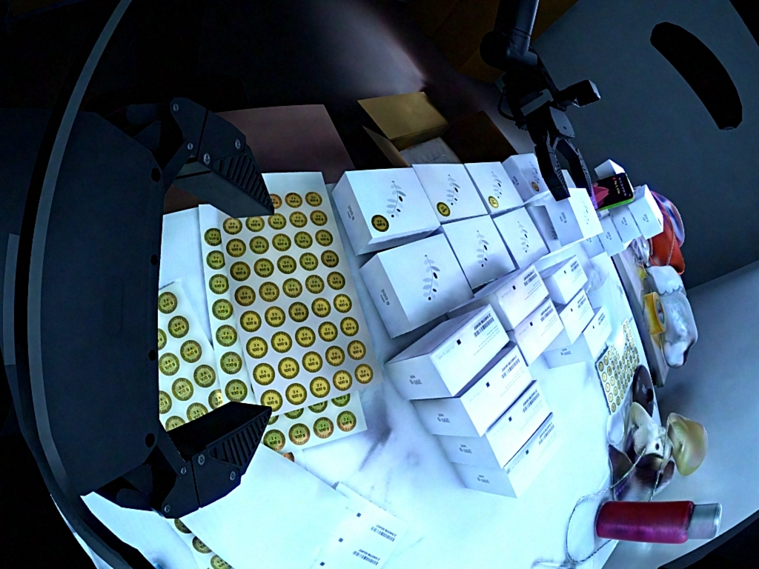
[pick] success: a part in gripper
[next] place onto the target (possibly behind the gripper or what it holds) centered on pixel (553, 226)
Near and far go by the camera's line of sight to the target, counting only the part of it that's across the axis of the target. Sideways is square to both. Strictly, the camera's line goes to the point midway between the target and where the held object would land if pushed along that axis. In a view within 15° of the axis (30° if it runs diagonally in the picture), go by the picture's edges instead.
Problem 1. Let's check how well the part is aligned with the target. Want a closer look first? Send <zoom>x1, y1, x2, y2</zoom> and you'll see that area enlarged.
<zoom>500, 180, 600, 280</zoom>
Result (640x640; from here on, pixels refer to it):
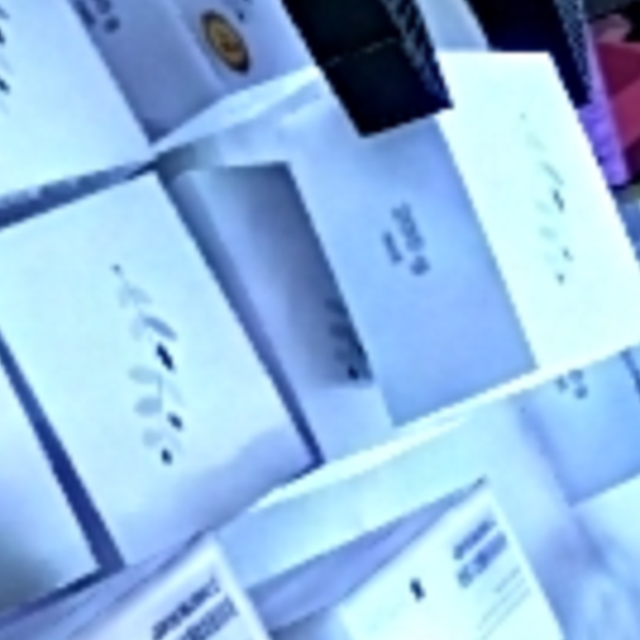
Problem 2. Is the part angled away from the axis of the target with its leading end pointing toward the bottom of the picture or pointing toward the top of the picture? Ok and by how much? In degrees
4° up
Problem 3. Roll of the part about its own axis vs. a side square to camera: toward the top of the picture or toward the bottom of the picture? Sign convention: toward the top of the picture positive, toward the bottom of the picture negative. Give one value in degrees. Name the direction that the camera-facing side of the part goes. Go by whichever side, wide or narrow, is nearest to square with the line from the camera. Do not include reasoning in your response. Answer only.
6
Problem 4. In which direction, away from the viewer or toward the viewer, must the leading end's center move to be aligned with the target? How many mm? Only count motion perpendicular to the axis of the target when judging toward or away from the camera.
Hard to tell from this view: probably between 11 mm toward and 3 mm away. A closer look or another angle would help.
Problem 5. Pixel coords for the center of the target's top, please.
(341, 298)
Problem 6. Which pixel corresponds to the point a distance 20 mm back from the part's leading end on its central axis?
(470, 234)
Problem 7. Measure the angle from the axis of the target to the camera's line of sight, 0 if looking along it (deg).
64
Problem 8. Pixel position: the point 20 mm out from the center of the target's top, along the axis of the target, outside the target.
(395, 268)
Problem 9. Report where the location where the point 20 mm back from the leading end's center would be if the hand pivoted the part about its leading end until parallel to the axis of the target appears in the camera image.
(468, 229)
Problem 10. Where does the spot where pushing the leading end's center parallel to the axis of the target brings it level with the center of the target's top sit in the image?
(352, 294)
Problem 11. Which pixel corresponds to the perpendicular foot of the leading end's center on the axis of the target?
(403, 263)
